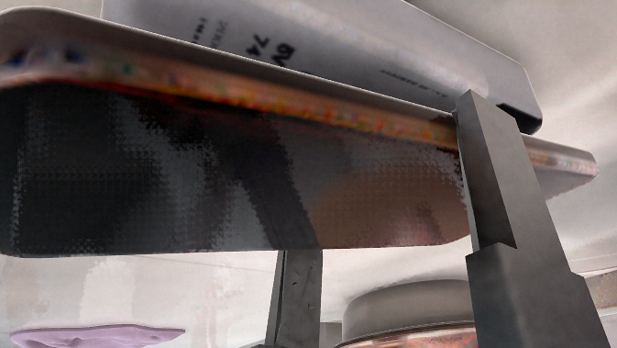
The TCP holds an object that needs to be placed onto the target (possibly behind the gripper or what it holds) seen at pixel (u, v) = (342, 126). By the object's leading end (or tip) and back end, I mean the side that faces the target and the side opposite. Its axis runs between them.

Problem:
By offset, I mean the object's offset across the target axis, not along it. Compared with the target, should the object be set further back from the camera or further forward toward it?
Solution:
Further back
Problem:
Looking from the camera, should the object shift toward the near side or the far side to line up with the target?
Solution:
Far side
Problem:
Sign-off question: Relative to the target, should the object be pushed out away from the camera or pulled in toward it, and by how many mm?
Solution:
Out away from the camera, 8 mm
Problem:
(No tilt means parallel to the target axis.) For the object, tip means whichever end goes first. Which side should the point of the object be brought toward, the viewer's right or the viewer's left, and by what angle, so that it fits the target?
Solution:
The viewer's right, 6°
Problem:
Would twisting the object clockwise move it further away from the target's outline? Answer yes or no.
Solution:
Yes
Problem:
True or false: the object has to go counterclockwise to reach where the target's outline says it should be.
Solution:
True.
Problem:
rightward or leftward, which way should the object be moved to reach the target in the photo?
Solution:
leftward
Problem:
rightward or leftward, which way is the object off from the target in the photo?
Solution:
rightward
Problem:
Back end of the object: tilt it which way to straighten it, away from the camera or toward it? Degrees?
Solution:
Toward the camera, 5°
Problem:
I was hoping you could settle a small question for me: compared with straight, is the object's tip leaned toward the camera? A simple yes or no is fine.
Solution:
Yes
